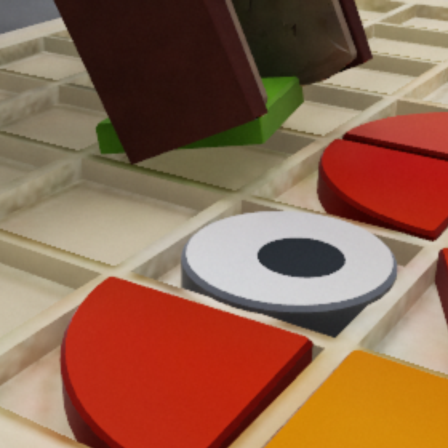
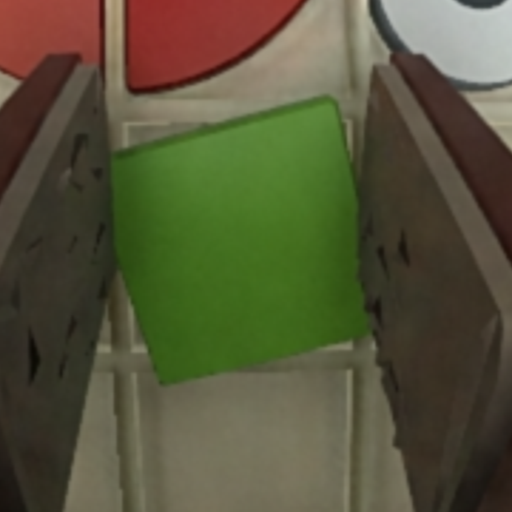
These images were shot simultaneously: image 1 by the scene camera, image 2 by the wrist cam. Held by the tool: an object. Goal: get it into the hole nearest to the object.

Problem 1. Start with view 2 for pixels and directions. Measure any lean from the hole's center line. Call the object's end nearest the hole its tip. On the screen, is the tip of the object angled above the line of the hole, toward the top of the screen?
Yes

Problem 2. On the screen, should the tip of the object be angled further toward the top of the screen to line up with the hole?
No

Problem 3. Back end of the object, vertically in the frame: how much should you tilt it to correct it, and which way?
11°, up

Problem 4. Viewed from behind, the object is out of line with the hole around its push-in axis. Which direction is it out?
Counterclockwise
